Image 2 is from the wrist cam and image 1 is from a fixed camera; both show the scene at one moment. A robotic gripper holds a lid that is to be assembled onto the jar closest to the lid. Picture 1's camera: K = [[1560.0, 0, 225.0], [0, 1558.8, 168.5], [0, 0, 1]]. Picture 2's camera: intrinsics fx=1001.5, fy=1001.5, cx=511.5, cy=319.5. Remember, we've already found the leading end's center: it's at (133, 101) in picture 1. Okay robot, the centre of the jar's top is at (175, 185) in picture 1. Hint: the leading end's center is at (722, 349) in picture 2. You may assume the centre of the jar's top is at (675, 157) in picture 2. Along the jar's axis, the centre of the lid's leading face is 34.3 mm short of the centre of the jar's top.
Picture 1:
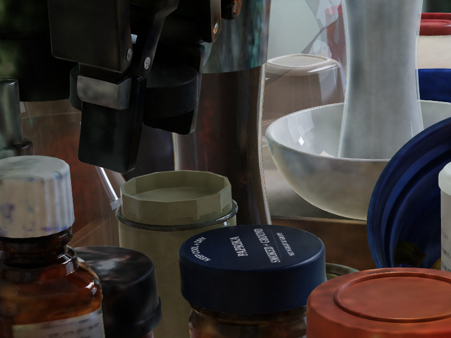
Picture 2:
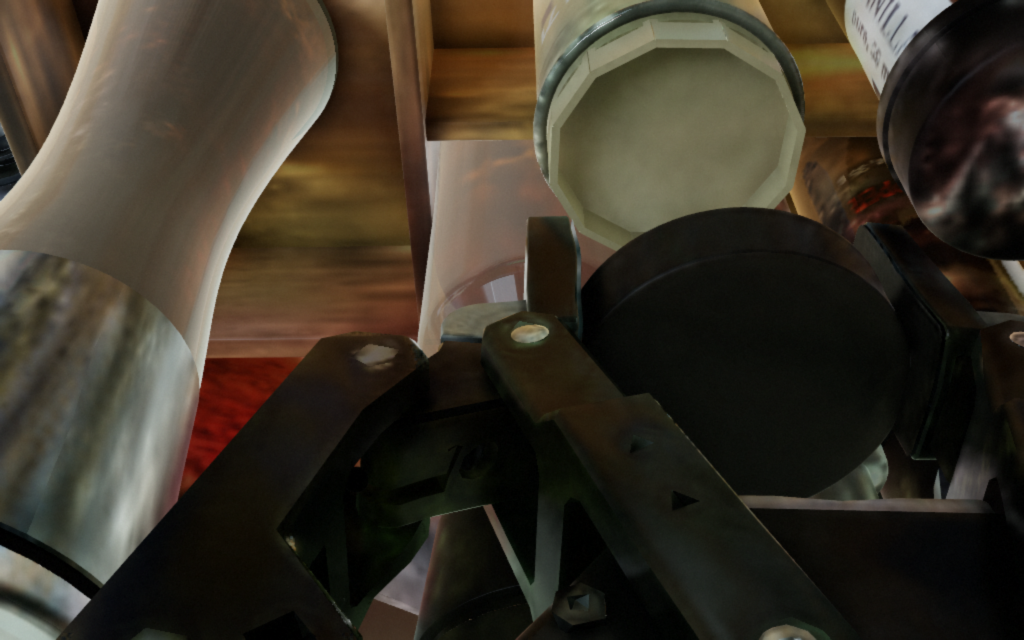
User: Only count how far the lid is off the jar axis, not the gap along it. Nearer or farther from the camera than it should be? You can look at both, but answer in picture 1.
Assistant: farther

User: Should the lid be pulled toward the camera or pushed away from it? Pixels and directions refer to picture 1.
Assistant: pulled

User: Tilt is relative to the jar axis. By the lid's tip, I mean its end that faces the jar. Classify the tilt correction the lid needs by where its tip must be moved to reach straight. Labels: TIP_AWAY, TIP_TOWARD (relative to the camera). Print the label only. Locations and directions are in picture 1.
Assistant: TIP_TOWARD

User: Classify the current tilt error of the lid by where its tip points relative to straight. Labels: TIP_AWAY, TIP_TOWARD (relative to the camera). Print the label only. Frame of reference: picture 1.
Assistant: TIP_AWAY

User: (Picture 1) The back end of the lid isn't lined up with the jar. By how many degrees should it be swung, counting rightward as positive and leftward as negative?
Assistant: -3.9°

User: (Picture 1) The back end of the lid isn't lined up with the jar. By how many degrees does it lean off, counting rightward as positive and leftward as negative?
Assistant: +3.9°

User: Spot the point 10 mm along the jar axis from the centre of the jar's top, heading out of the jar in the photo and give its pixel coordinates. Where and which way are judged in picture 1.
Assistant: (174, 161)

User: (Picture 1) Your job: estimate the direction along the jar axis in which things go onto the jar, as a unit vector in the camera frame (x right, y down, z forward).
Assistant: [0.04, 0.96, 0.27]

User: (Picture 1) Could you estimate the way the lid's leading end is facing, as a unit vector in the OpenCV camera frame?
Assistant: [-0.03, 0.95, 0.31]

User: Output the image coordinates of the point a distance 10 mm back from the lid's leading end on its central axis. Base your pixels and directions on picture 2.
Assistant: (734, 390)

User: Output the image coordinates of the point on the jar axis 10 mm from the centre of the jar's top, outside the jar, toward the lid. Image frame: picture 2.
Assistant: (682, 188)

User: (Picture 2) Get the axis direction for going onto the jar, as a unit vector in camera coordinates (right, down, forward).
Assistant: [0.00, -0.64, 0.77]

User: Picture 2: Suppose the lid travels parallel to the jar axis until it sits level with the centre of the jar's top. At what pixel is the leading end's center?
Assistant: (691, 224)

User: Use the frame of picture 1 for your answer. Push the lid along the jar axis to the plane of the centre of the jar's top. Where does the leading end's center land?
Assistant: (138, 186)
